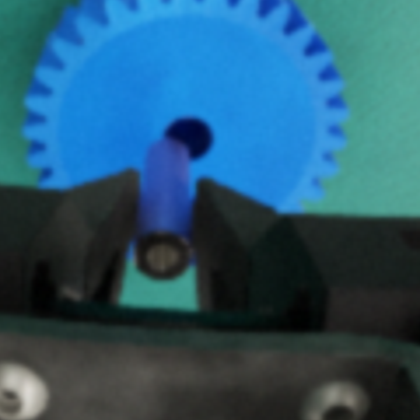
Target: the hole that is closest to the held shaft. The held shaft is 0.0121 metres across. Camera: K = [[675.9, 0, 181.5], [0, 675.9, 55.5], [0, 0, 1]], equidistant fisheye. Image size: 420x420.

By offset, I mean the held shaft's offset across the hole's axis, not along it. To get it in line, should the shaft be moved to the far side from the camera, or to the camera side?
To the far side from the camera, 2.7 mm.
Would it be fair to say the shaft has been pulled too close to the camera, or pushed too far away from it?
pulled
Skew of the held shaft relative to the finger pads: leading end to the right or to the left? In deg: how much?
Right, 0.1 deg
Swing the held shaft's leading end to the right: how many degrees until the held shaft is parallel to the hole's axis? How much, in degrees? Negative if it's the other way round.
-2.3
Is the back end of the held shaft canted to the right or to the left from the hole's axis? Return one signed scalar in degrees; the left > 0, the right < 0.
2.3
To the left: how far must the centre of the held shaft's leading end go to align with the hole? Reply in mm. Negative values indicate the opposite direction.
-6.2
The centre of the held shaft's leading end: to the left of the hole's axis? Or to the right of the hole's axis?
Left
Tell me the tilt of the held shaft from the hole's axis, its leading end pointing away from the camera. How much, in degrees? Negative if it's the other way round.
8.1
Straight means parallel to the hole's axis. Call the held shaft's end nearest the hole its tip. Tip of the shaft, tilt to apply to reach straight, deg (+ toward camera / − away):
8.1°
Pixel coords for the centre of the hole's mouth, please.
(187, 139)
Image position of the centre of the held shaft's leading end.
(167, 158)
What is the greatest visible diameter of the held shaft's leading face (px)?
44 px
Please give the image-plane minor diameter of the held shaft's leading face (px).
41 px
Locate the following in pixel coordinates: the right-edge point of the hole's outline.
(211, 137)
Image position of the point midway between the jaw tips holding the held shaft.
(164, 216)
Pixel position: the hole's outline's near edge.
(186, 118)
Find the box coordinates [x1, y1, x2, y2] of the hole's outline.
[164, 118, 211, 160]
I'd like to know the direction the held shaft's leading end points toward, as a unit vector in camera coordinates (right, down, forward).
[0.00, -0.23, 0.97]
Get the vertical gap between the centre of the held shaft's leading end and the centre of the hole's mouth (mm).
14.6 mm
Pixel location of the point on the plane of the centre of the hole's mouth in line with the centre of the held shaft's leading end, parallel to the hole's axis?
(165, 133)
